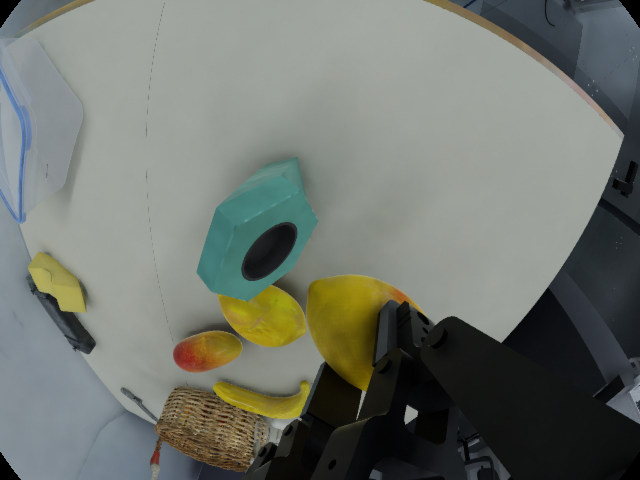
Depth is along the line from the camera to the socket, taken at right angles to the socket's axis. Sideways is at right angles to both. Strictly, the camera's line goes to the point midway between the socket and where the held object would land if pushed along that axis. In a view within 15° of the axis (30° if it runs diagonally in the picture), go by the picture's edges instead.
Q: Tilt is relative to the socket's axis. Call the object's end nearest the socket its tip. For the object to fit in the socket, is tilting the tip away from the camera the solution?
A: Yes
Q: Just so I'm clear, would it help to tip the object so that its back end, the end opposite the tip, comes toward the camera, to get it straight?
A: Yes
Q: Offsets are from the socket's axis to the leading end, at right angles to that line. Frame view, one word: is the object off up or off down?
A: up
